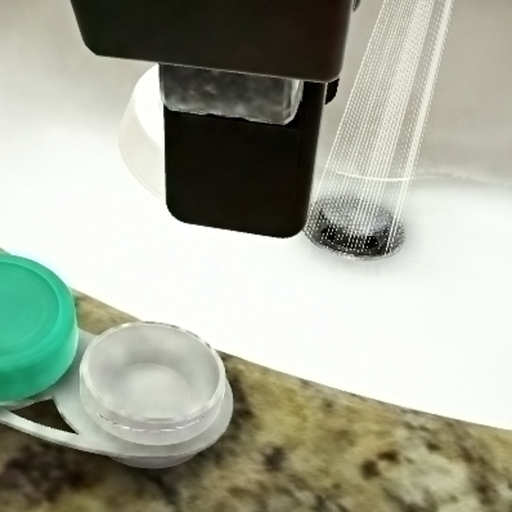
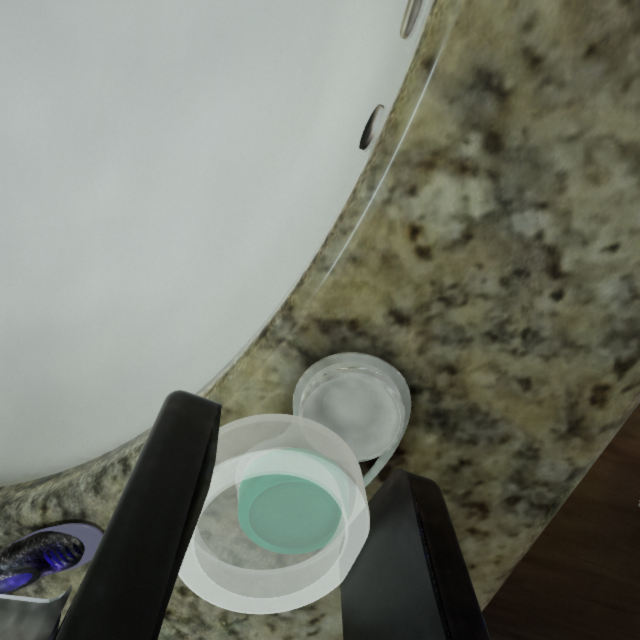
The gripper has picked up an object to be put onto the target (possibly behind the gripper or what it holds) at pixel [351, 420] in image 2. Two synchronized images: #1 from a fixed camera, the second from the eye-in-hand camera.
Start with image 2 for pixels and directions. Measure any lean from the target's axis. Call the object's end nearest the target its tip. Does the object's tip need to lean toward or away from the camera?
It needs to lean toward the camera.
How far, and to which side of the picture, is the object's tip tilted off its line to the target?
11° to the left
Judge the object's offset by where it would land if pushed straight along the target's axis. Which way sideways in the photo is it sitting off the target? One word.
left
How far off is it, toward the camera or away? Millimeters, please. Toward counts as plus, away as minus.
+7.8 mm
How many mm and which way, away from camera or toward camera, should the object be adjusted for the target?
7.8 mm away from the camera.
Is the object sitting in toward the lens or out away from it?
in
